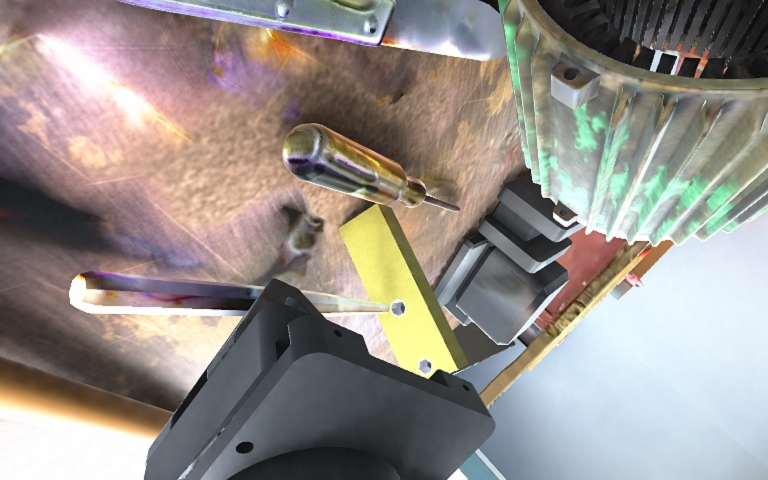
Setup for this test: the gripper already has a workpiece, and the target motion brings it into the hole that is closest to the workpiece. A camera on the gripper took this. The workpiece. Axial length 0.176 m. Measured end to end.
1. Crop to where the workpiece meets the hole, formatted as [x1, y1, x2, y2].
[320, 270, 420, 370]
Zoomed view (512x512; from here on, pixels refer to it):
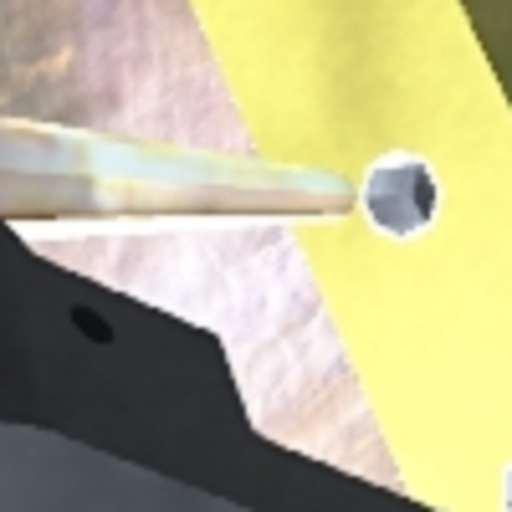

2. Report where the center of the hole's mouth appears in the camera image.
(400, 195)

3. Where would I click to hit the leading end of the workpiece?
(335, 197)

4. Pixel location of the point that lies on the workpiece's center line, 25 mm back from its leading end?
(218, 190)

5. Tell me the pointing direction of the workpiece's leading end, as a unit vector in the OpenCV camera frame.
[0.53, 0.16, 0.84]

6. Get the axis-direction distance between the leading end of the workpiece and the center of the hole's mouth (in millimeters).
8.8

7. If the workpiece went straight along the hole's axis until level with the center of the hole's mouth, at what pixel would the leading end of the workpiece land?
(366, 194)

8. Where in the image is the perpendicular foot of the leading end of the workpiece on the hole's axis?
(370, 197)

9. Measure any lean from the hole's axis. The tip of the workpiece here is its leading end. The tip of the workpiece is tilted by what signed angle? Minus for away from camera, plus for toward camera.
+6°

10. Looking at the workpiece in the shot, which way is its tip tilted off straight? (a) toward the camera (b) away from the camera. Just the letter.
a

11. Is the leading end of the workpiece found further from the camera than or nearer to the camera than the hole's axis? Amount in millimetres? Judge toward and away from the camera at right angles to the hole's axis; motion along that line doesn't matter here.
4.6 mm further

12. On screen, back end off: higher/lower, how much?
Higher, 4°

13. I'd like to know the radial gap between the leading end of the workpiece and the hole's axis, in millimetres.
4.6
